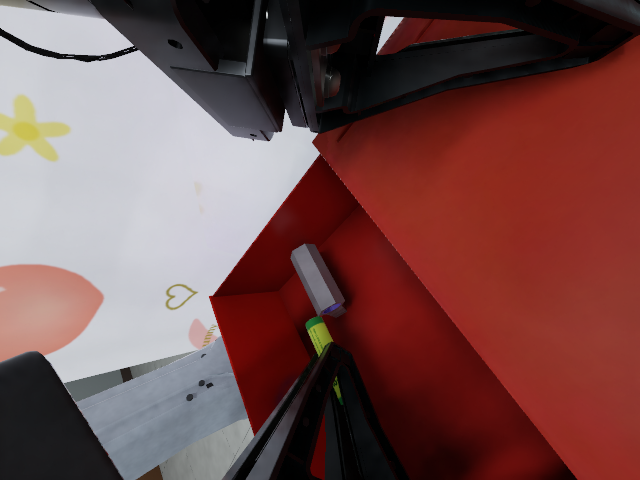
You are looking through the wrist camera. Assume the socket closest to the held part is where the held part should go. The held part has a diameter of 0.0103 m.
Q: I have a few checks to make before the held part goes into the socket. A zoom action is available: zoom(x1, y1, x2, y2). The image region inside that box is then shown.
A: zoom(270, 280, 370, 380)
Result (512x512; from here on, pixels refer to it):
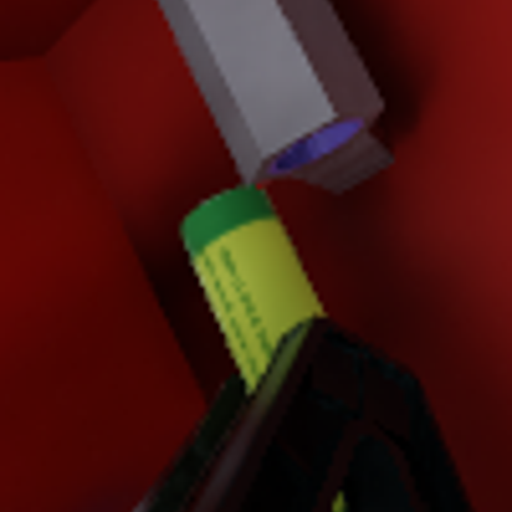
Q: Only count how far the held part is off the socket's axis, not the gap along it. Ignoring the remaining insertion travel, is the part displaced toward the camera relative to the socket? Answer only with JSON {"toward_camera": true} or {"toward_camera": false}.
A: {"toward_camera": true}
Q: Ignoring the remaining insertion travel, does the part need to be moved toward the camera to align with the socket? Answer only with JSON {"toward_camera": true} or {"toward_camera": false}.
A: {"toward_camera": false}
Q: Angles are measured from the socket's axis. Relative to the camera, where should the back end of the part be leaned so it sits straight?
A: Away from the camera
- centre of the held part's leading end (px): (217, 200)
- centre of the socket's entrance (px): (316, 146)
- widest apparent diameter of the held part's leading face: 94 px
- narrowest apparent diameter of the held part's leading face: 31 px
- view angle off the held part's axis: 71 degrees
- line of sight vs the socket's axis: 78 degrees
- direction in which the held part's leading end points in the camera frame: [-0.43, -0.72, 0.54]
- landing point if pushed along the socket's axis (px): (207, 179)
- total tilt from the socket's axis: 7 degrees
